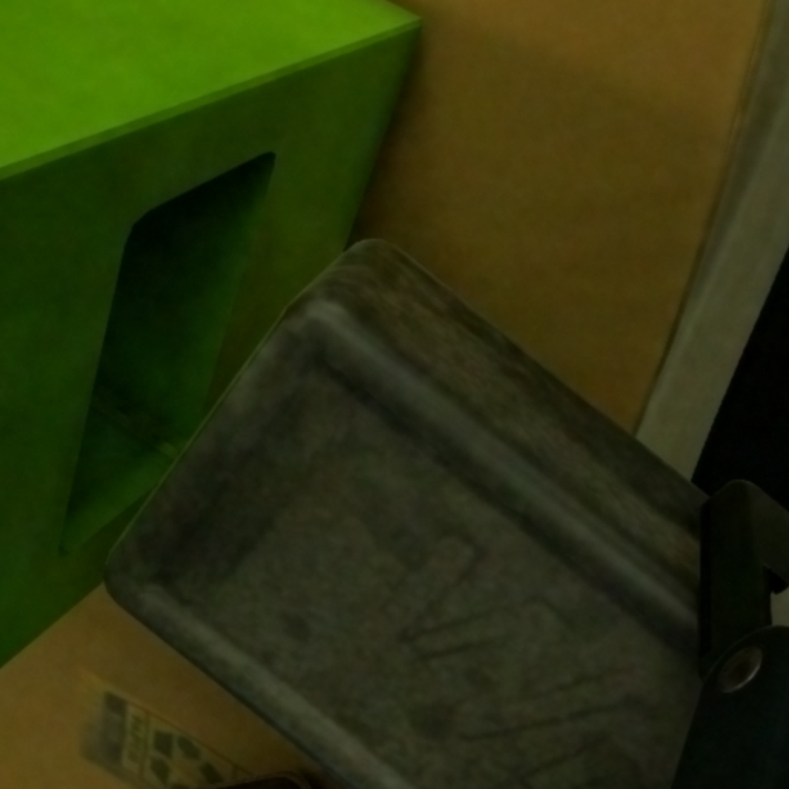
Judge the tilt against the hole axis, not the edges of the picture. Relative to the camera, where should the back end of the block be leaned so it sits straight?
Toward the camera

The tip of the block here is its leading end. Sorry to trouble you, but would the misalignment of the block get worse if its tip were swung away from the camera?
No

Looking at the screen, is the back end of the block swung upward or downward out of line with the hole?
downward

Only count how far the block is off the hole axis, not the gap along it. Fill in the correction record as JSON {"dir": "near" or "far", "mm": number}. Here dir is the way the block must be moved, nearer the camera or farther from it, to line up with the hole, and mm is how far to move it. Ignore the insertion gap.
{"dir": "far", "mm": 3.4}

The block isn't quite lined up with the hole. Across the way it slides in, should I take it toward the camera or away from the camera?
away

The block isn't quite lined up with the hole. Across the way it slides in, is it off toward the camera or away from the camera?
toward
